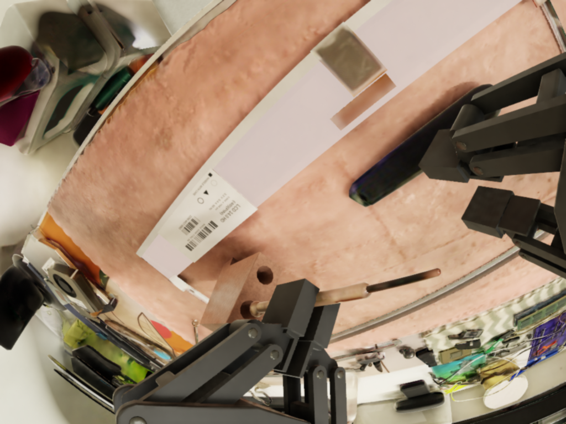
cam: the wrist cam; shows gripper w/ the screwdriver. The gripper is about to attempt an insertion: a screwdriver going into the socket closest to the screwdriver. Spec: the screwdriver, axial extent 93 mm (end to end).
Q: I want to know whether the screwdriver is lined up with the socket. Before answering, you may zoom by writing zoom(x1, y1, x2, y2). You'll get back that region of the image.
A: zoom(200, 260, 300, 360)
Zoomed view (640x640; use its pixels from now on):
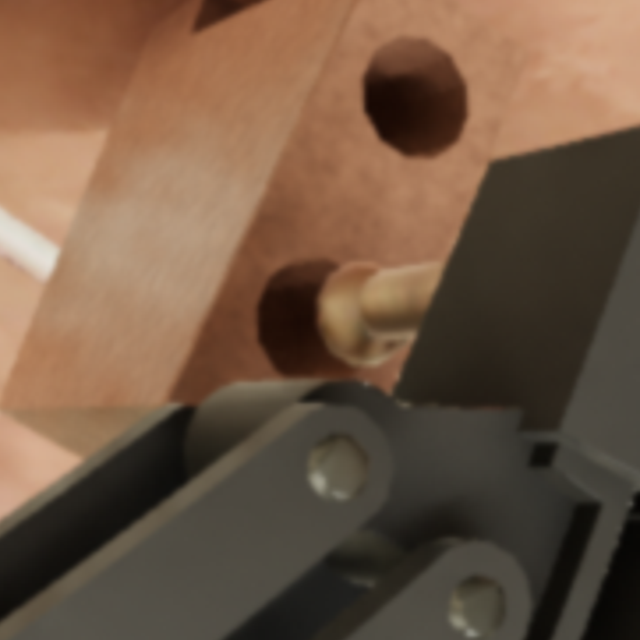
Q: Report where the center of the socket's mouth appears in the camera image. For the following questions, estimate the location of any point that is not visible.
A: [316, 323]
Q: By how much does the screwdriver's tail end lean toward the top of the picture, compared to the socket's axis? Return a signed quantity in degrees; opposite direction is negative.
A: -1
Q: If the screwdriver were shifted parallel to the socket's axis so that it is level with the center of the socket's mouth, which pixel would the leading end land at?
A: [283, 324]
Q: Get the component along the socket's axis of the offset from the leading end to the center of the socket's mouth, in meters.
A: 0.012 m
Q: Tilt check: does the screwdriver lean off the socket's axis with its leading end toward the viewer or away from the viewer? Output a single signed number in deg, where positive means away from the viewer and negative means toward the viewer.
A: 0
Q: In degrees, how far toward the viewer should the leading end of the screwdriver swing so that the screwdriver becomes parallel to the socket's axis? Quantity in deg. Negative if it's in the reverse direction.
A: 0
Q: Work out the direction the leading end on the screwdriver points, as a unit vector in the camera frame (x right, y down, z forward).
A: [-0.58, 0.35, 0.73]
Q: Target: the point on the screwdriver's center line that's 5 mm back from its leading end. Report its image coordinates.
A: [390, 310]
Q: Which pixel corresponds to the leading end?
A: [356, 314]
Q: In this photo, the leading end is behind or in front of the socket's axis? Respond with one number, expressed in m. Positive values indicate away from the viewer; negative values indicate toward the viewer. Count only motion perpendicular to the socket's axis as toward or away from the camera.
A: -0.003
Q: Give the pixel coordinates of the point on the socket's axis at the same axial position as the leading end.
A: [390, 312]
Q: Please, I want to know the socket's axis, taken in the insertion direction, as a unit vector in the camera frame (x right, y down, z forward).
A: [-0.58, 0.36, 0.73]
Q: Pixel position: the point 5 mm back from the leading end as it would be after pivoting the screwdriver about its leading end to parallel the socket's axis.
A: [390, 309]
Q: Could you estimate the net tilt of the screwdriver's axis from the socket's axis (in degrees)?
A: 1°
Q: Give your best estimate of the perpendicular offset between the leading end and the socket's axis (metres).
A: 0.003 m
